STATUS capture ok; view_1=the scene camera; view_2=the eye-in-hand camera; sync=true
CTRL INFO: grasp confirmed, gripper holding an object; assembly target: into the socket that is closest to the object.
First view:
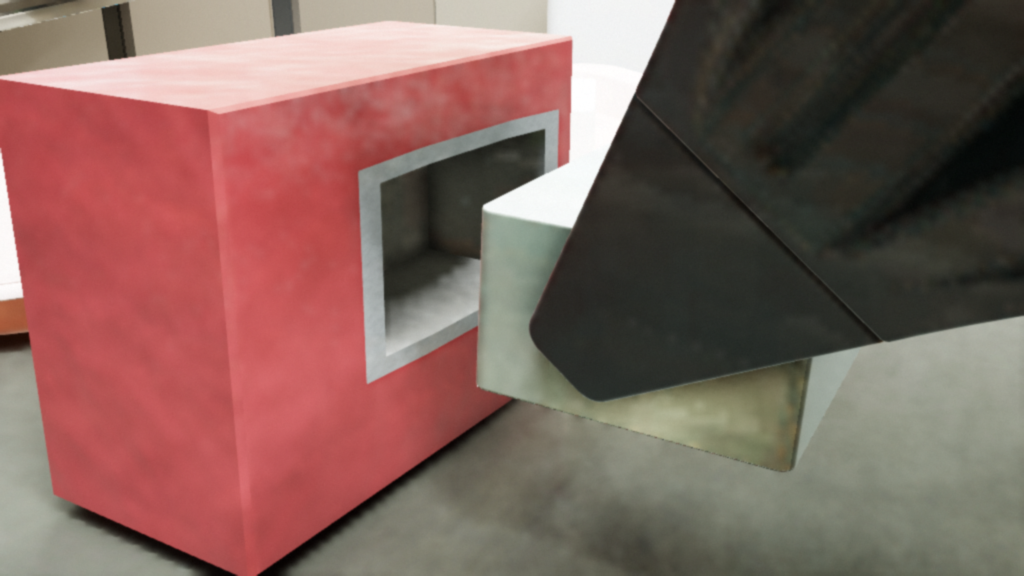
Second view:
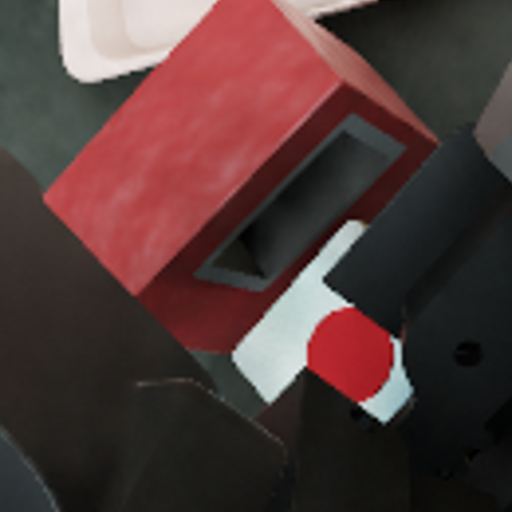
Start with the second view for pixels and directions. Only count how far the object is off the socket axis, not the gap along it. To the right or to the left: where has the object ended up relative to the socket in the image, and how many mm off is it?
To the left, 8.5 mm

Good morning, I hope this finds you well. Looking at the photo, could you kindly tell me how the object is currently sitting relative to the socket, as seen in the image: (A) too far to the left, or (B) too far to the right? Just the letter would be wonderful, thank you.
A

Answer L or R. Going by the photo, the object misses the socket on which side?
L

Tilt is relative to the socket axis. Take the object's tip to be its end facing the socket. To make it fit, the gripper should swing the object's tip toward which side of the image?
Right

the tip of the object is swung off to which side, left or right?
left
